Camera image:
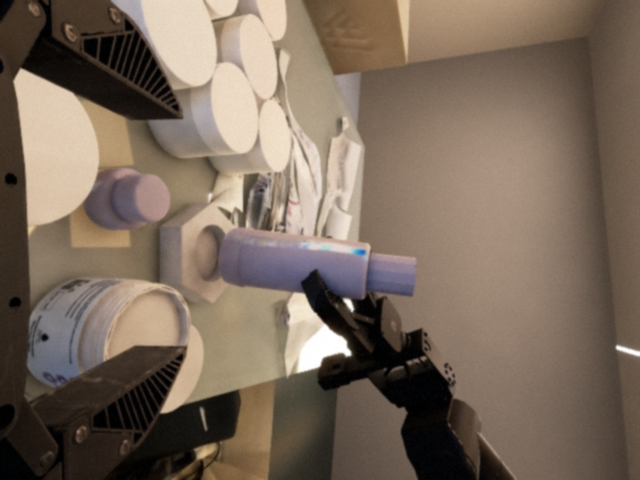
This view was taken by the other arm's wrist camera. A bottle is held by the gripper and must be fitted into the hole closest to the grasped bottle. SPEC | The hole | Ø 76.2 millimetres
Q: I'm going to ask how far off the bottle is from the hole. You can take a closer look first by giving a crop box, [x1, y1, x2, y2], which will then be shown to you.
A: [130, 140, 450, 460]
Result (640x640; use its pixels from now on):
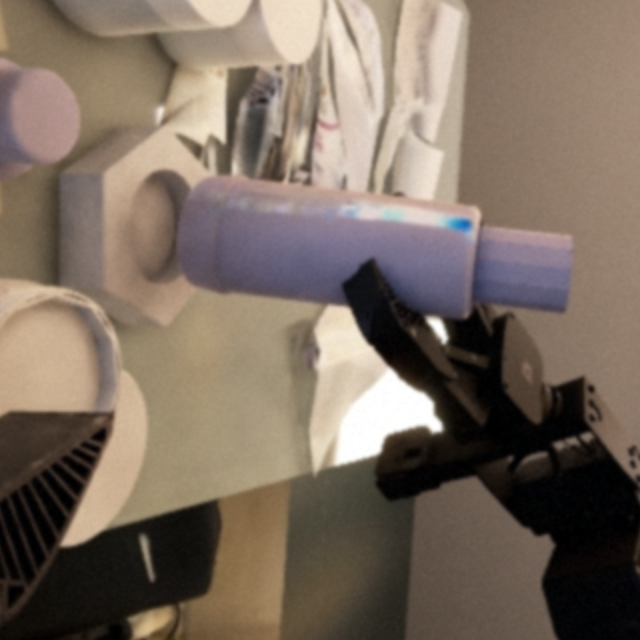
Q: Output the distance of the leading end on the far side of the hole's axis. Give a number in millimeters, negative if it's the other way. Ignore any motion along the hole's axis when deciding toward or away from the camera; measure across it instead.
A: -3
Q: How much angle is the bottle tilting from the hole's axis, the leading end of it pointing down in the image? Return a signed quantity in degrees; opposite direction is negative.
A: -4.8
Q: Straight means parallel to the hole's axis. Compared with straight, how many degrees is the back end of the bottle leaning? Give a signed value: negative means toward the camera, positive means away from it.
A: +8.8°
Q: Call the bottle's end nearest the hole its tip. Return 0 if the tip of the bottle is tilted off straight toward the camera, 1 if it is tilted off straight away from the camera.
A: 0
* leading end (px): x=200, y=230
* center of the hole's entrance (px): x=165, y=226
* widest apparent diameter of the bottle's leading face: 106 px
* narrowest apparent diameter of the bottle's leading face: 46 px
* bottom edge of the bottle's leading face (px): x=194, y=283
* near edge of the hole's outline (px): x=127, y=225
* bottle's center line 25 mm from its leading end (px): x=236, y=235
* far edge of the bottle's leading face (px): x=221, y=230
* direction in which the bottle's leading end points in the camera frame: [-0.98, -0.10, 0.19]
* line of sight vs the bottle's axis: 65.2°
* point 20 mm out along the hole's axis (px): x=191, y=227
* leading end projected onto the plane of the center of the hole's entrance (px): x=162, y=229
